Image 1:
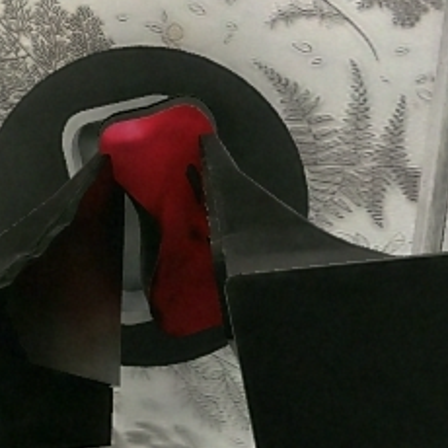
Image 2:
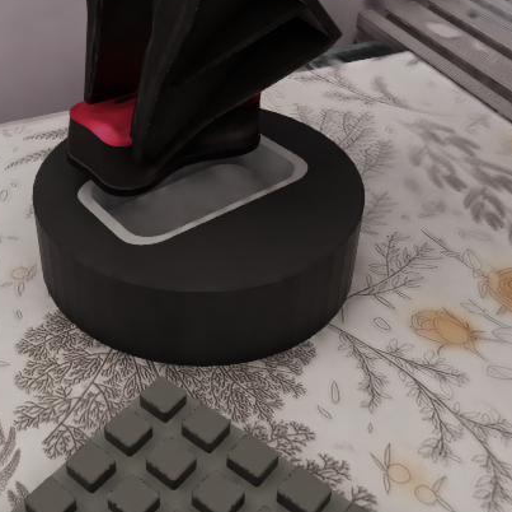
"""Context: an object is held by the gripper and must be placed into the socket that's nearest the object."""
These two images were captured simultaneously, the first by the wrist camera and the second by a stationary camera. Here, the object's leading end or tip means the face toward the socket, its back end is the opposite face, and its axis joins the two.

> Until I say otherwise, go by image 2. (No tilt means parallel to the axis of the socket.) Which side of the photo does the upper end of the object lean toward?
The right.

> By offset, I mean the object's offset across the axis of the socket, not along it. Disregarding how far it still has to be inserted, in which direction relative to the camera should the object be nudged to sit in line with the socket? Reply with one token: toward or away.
toward

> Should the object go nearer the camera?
Yes

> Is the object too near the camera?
No

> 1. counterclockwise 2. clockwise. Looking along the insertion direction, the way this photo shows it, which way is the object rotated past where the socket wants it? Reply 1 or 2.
1

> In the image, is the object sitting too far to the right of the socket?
No

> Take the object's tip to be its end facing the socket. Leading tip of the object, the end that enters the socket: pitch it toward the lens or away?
Away
